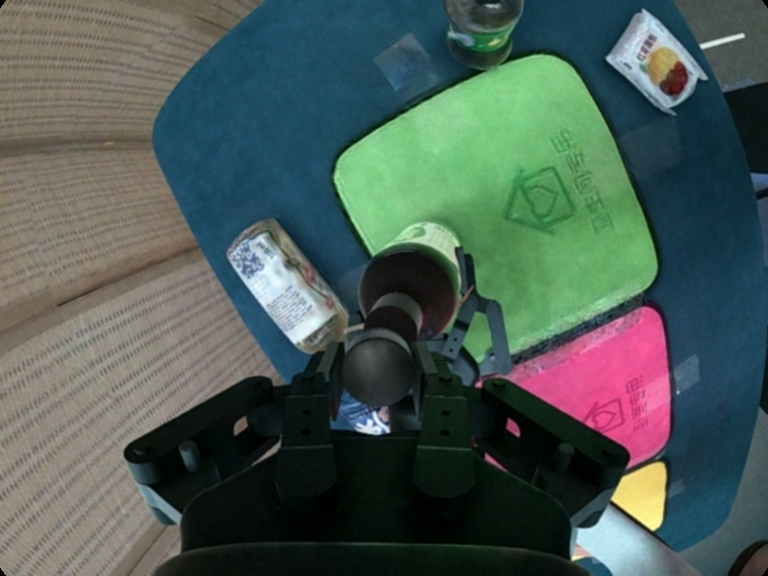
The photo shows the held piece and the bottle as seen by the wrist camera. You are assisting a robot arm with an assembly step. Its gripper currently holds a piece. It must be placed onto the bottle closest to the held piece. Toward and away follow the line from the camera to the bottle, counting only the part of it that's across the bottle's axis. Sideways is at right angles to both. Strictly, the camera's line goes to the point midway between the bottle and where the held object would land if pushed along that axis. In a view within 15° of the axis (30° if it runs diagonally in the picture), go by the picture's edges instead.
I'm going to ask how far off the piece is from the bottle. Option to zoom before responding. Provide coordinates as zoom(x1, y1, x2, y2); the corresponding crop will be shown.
zoom(310, 260, 460, 410)
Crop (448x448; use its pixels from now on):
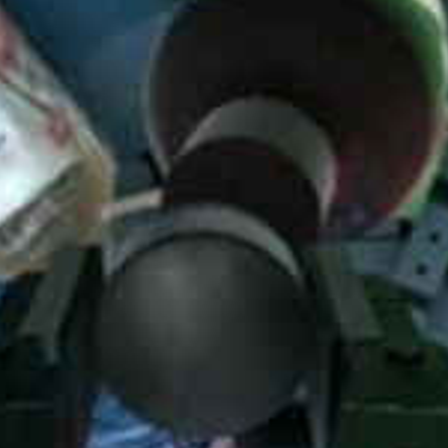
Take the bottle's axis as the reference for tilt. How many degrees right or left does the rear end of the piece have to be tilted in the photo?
7° left.
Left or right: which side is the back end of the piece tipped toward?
Right
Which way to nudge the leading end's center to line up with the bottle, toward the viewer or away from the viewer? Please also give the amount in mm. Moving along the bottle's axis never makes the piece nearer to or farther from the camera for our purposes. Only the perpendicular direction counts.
12 mm toward
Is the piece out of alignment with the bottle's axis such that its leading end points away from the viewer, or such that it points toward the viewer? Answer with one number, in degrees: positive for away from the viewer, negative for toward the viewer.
+20
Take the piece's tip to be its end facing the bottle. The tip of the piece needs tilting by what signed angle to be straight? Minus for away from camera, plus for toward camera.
+20°
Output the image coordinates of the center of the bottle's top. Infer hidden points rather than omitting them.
[239, 213]
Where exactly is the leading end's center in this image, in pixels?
[203, 298]
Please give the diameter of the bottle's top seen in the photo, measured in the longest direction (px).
164
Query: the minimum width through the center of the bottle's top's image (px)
143
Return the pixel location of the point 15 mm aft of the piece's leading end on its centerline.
[202, 325]
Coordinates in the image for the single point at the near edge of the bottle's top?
[273, 145]
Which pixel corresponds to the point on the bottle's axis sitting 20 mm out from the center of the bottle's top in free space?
[210, 270]
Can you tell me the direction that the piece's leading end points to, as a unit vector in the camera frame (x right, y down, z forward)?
[-0.02, -0.06, 1.00]
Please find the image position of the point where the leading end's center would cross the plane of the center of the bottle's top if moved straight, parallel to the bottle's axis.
[218, 268]
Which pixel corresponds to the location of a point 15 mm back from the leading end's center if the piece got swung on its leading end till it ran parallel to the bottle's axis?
[178, 347]
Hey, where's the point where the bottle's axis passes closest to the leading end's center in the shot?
[225, 242]
